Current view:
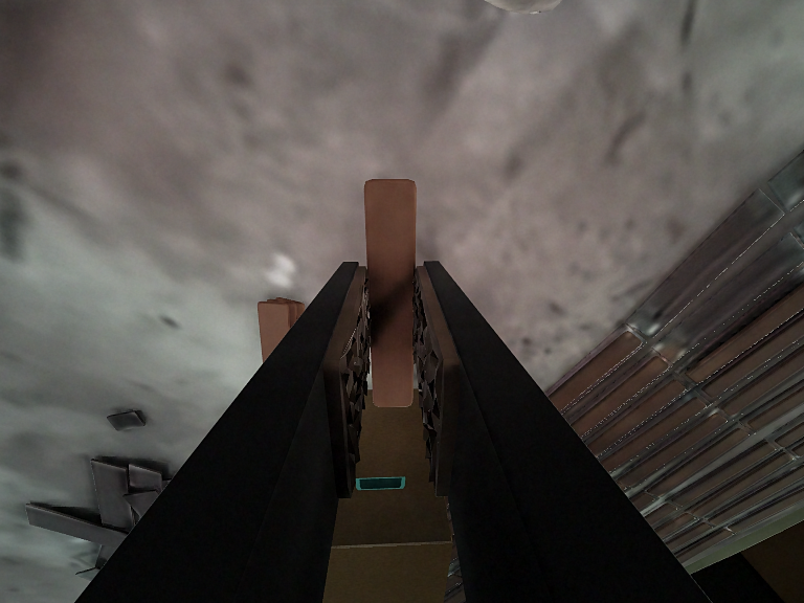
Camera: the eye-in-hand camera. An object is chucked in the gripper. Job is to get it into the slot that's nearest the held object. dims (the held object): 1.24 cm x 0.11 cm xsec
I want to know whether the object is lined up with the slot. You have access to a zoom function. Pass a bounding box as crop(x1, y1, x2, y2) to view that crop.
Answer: crop(250, 240, 580, 570)
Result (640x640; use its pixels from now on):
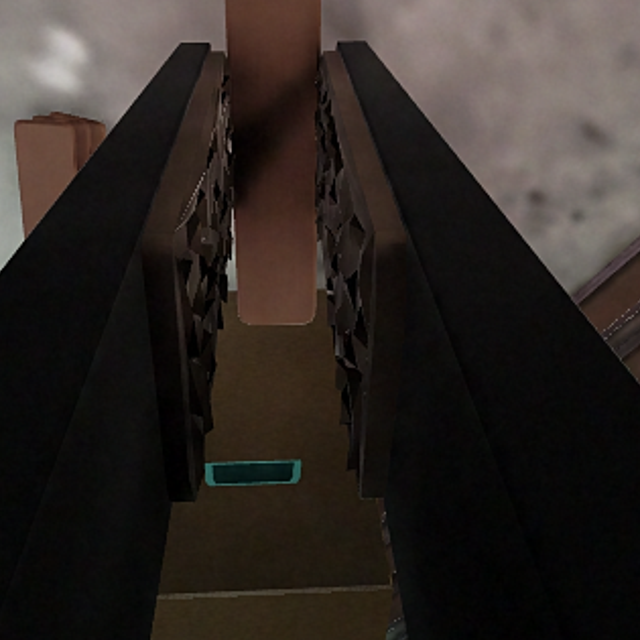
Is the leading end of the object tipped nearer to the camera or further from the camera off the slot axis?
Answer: nearer
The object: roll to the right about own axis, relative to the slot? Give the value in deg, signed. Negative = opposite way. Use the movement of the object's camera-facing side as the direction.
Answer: -2
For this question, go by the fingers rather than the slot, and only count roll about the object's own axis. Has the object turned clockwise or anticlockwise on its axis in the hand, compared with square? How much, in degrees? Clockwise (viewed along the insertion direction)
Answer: clockwise, 1°
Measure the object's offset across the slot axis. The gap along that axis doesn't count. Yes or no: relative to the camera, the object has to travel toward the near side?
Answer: Yes
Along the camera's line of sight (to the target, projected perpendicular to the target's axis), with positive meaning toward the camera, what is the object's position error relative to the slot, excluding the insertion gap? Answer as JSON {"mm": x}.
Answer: {"mm": -2}
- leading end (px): (276, 324)
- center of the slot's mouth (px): (253, 472)
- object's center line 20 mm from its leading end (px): (275, 215)
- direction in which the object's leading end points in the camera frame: [0.00, 0.93, 0.37]
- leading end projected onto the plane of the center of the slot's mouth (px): (275, 460)
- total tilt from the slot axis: 4°
